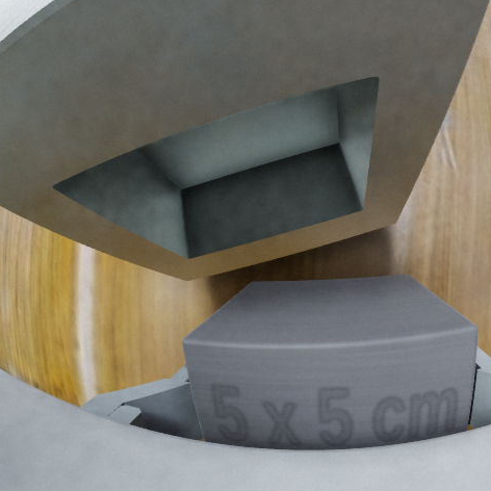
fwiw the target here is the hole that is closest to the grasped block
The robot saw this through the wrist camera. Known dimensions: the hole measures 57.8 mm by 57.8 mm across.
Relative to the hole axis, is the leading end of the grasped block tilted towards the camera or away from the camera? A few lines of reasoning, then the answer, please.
If it were straight, the grasped block would be seen about 86° from end-on
It's seen about 106° from end-on
Its tail end leans 106 - 86 = 20° away from the camera, so its leading end points towards the camera
Final answer: towards
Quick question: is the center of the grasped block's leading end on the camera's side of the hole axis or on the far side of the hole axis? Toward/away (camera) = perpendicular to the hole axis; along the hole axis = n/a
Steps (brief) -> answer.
Leading end at (329, 300), hole at (243, 202)
Gap along the axis ≈ 24.2 mm
Pushed straight in, it lands at (304, 212)
Its miss has a component of 23.6 px away from the camera
Scale that way ≈ 1.57 px/mm
Offset = 23.6 / 1.57 = 15.0 mm
Final answer: far side
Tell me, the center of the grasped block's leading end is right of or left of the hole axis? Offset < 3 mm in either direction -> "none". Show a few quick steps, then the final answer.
Leading end at (329, 300), hole at (243, 202)
Gap along the axis ≈ 24.2 mm
Pushed straight in, it lands at (304, 212)
Its miss has a component of 56.5 px right
Scale that way ≈ 4.09 px/mm
Offset = 56.5 / 4.09 = 13.8 mm
Final answer: right
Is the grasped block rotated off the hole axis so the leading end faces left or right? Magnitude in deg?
right, 11°
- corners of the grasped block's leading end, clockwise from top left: (179, 338), (250, 280), (409, 273), (480, 325)
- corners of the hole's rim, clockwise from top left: (50, 186), (379, 75), (363, 210), (188, 259)
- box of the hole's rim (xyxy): [50, 75, 379, 259]
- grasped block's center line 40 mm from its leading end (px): (336, 427)
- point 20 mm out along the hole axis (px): (262, 291)
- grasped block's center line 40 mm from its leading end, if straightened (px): (375, 445)
